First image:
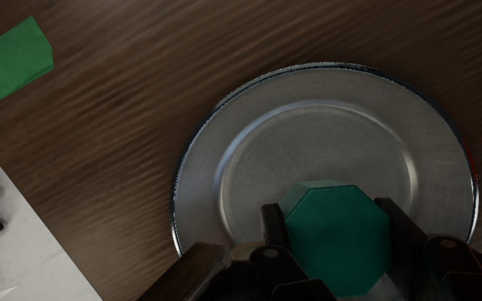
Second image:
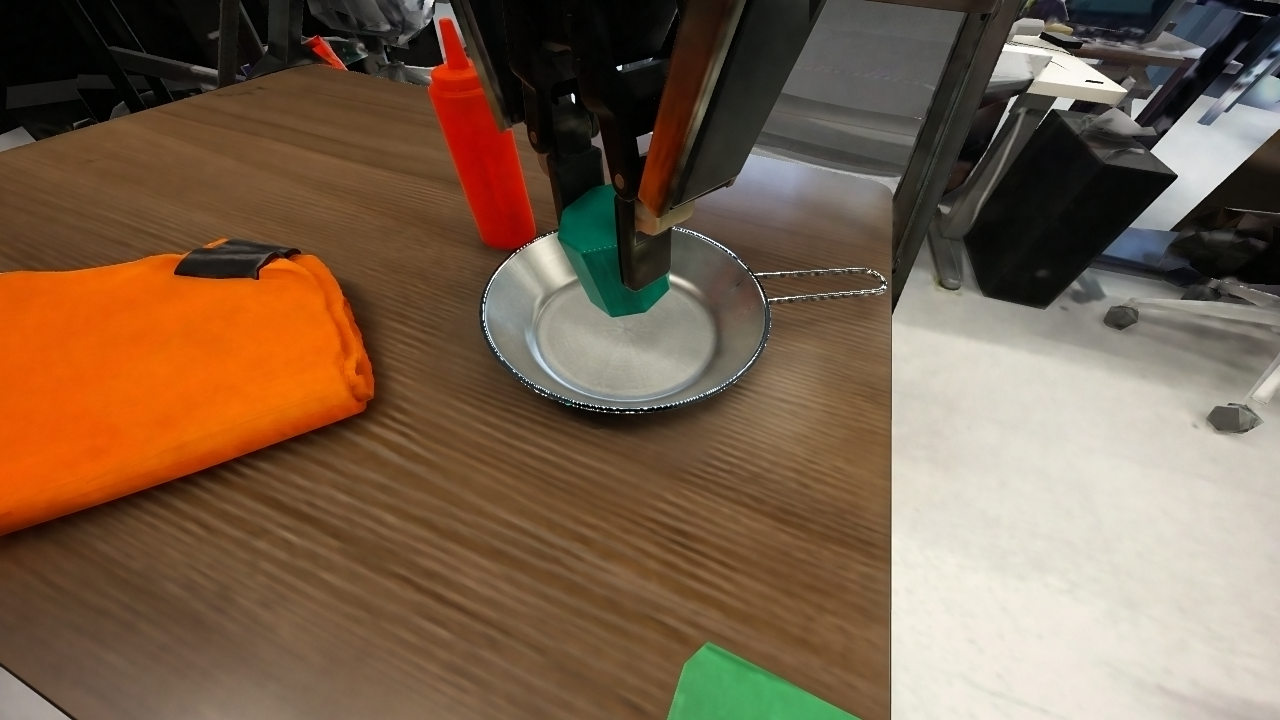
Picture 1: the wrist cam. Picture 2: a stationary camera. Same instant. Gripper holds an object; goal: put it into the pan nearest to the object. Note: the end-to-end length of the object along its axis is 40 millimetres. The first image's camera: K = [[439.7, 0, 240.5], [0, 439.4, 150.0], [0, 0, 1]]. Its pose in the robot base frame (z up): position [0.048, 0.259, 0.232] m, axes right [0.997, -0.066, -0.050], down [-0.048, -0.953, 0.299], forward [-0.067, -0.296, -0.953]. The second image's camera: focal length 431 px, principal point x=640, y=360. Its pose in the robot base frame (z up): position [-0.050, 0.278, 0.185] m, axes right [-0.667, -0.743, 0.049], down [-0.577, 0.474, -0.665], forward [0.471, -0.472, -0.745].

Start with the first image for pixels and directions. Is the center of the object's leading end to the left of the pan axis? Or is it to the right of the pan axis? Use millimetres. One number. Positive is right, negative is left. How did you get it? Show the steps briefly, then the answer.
Leading end at x=317, y=224, pan at x=320, y=216
Gap along the axis ≈ 8.9 mm
Pushed straight in, it lands at x=314, y=215
Its miss has a component of 5.1 px left
Scale that way ≈ 2.26 px/mm
Offset = 5.1 / 2.26 = 2.3 mm
Answer: -2.3
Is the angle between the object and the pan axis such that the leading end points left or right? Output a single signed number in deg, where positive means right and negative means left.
-8
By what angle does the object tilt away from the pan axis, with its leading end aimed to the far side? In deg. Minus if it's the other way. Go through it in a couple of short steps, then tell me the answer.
Leading end at x=317, y=224
30 mm back along its center line: x=332, y=236
If it were straight, that would be at x=326, y=262
The difference has a component of 21.5 px to the near side
At about 2.46 px/mm, that's 21.5 / 2.46 = 8.7 mm
Its tail end leans asin(8.7 / 30) = 17° that way, so its leading end points to the far side
Answer: +17
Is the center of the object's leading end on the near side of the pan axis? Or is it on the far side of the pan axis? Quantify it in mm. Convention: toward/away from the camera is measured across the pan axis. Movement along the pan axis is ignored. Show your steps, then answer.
The first image: leading end at x=317, y=224, pan at x=320, y=216
The second image: leading end at x=630, y=283, pan at x=627, y=295
Let g be the gap along the axis, d the offset away from the first image's camera, and s the offset to the right in the first image
s ≈ -2.2 mm
In the first image it looks 3.0 mm out along the axis: 0.45 g + 0.89 d + 0.01 s = 3.0
In the second image it looks 5.4 mm out along the axis: 0.77 g + 0.52 d + 0.37 s = 5.4
Solving: g = 8.8 mm, d = -1.0 mm
Answer: 1.0 mm to the near side
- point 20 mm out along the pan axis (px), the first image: x=326, y=238
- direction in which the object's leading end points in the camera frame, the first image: [-0.01, 0.02, 1.00]
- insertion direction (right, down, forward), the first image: [0.05, -0.30, 0.95]
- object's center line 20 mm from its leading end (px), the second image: x=617, y=252
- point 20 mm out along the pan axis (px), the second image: x=628, y=260
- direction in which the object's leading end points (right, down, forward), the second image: [0.24, 0.52, 0.82]
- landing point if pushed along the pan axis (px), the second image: x=629, y=298
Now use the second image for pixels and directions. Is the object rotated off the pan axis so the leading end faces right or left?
right
